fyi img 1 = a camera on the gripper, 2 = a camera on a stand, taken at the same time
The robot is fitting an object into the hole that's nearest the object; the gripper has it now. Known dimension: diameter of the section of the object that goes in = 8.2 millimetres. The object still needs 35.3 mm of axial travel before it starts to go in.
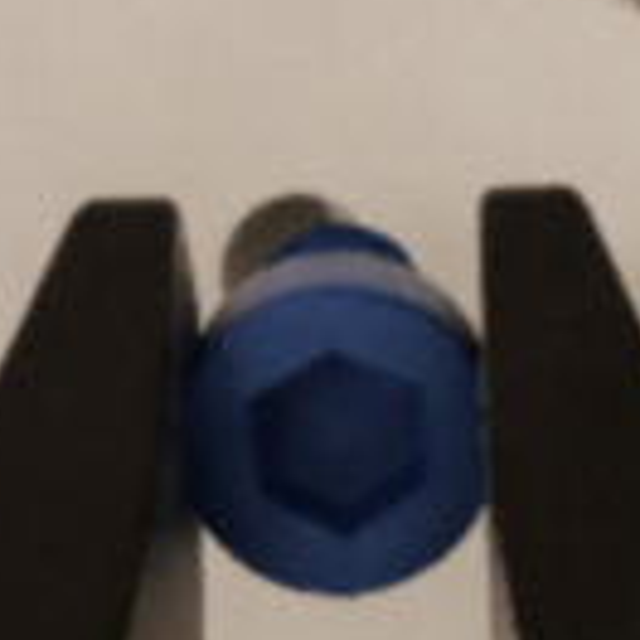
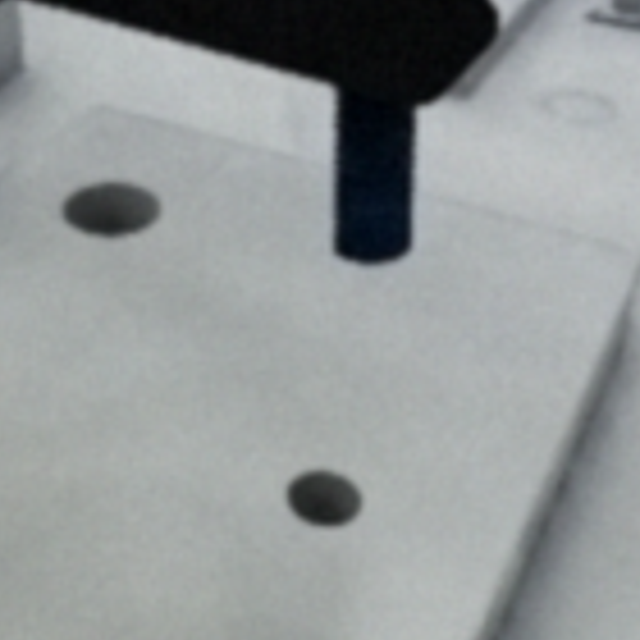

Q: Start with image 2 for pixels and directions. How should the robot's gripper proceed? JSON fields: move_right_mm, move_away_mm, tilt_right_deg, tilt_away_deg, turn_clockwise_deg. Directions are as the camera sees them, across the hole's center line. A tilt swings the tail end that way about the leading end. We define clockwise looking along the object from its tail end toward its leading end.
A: {"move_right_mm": -2.0, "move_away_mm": -3.6, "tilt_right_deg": 5, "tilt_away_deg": -9, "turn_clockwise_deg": 0}
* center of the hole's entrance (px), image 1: [299, 271]
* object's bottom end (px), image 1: [340, 306]
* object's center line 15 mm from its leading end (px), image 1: [339, 373]
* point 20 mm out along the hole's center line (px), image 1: [355, 314]
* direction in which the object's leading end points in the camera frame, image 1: [-0.01, -0.21, 0.98]
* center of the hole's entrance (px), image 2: [324, 497]
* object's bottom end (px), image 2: [372, 248]
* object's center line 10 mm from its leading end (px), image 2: [374, 161]
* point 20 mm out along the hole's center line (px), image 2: [338, 374]
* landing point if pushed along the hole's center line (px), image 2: [343, 479]
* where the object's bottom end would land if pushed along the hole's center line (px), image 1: [242, 232]
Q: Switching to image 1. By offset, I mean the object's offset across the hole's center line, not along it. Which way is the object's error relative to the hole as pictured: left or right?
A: Left
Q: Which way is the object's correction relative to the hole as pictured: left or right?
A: Right
